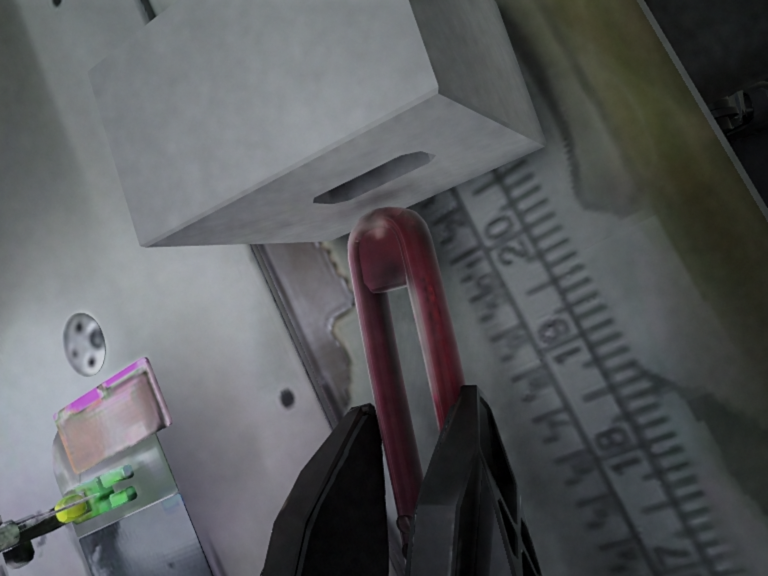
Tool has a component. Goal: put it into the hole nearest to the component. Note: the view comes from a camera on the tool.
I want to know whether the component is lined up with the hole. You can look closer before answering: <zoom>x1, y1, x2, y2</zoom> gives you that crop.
<zoom>250, 60, 710, 520</zoom>
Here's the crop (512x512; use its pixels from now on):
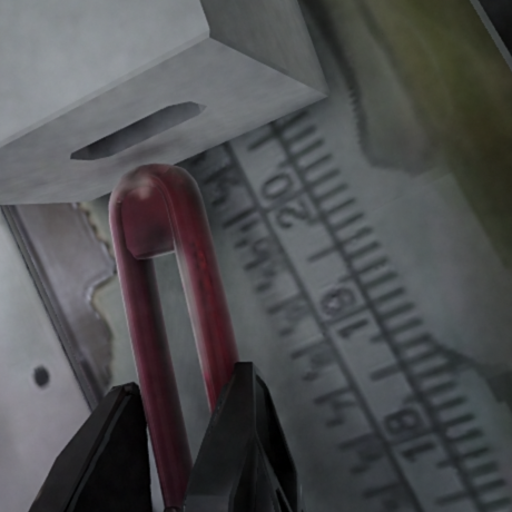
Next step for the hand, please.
Swing the component's rear end 7.2° to the right, pivoting on its leading end. Turn it 8.0° clockwise, as seen from its rear end. Shift the component 16.3 mm nearer to the camera. Then push it straight in.
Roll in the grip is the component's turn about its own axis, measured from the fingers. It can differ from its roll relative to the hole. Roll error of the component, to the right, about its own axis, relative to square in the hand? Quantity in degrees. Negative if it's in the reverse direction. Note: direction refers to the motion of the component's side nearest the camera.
-6.0
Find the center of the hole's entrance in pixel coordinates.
[136, 133]
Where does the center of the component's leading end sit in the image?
[146, 166]
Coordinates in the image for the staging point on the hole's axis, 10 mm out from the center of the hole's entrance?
[156, 191]
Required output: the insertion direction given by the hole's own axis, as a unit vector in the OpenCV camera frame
[-0.31, -0.95, 0.07]
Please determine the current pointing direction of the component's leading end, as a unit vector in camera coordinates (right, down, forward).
[-0.19, -0.98, 0.07]
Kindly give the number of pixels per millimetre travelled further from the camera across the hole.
1.5
